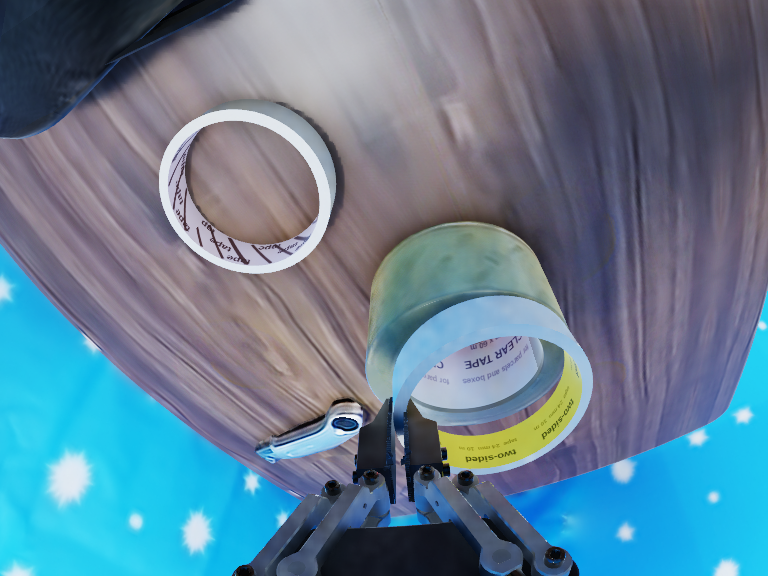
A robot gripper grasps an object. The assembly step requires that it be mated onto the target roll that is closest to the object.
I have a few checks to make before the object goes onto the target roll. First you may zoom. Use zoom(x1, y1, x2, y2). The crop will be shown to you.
zoom(290, 80, 750, 540)
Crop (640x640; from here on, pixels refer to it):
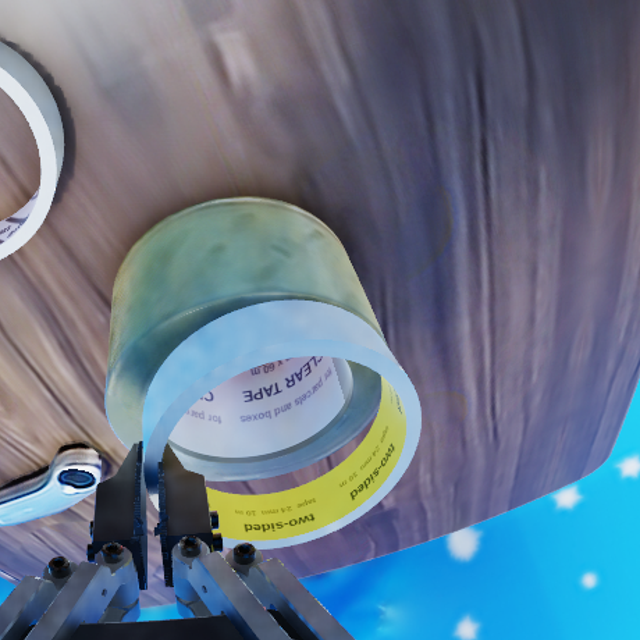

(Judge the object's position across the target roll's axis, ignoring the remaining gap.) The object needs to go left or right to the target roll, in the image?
Left

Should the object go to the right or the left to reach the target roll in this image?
The left

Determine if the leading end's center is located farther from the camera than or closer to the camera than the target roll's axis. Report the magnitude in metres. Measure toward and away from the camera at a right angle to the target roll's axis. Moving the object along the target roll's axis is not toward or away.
closer, 0.011 m

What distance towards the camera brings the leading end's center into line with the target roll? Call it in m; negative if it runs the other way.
-0.011

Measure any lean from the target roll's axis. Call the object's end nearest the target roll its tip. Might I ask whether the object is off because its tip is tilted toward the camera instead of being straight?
No

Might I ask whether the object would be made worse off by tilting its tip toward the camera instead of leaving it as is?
No

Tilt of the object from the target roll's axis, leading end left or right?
left

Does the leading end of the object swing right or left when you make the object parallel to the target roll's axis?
right

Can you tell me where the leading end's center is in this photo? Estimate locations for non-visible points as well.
(273, 416)

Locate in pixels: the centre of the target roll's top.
(252, 407)

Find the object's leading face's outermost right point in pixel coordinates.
(395, 383)

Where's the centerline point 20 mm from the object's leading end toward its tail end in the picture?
(285, 454)

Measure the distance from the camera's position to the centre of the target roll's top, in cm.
22.0 cm

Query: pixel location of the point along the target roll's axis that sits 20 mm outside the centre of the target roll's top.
(258, 449)

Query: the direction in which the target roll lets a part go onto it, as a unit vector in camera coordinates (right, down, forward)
[0.02, -0.63, 0.77]

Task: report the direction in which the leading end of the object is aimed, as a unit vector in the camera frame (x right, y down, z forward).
[0.00, -0.44, 0.90]

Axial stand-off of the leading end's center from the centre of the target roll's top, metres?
0.014 m

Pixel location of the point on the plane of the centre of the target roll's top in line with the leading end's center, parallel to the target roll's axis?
(268, 386)

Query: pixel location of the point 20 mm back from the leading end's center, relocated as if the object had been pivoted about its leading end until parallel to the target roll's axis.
(282, 462)

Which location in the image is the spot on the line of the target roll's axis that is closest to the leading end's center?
(256, 437)
